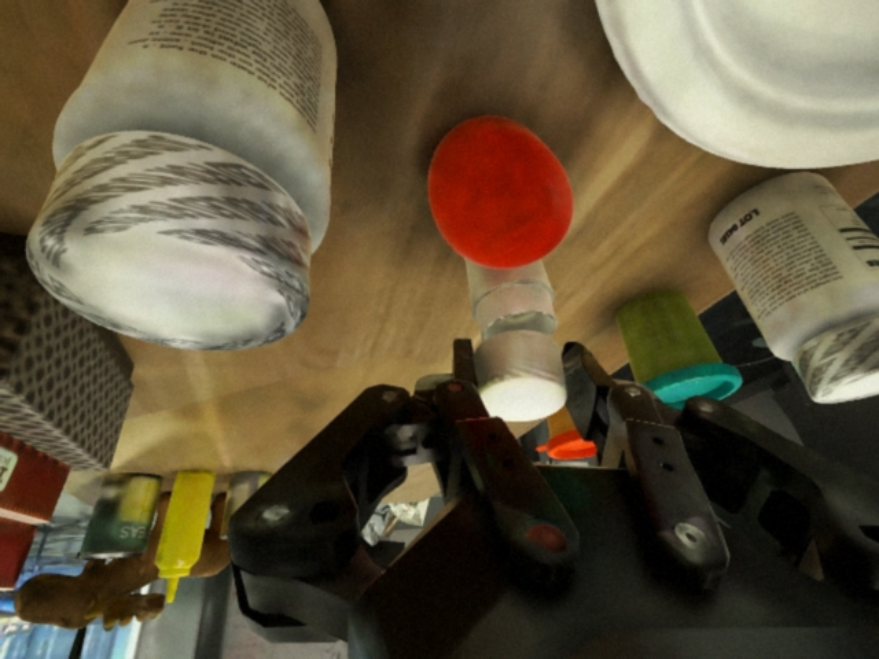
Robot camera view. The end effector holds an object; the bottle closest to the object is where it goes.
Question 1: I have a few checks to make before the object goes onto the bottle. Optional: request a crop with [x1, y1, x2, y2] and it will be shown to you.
[430, 270, 590, 430]
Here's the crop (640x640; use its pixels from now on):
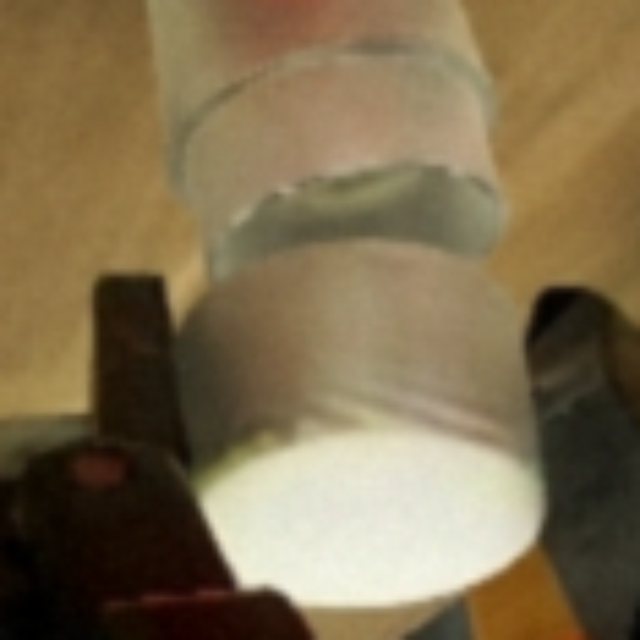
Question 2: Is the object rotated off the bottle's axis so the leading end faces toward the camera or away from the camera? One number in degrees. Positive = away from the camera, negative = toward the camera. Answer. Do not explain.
9
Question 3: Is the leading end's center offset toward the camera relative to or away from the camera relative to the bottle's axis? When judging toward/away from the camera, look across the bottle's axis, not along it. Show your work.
Leading end at (344, 345), bottle at (354, 249)
Gap along the axis ≈ 8.5 mm
Pushed straight on, it lands at (328, 269)
Its miss has a component of 13.9 px away from the camera
Scale that way ≈ 4.95 px/mm
Offset = 13.9 / 4.95 = 2.8 mm
Final answer: away
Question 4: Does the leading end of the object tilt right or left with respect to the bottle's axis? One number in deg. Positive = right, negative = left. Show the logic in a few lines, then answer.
Leading end at (344, 345)
20 mm back along its center line: (365, 532)
If it were straight, that would be at (386, 543)
The difference has a component of 17.8 px left
At about 11.29 px/mm, that's 17.8 / 11.29 = 1.6 mm
Its back end leans asin(1.6 / 20) = 5° that way, so its leading end points right
Final answer: 5
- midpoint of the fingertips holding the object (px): (331, 359)
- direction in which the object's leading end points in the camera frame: [0.02, -0.78, 0.62]
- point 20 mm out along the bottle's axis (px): (396, 438)
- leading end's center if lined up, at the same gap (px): (371, 327)
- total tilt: 10°
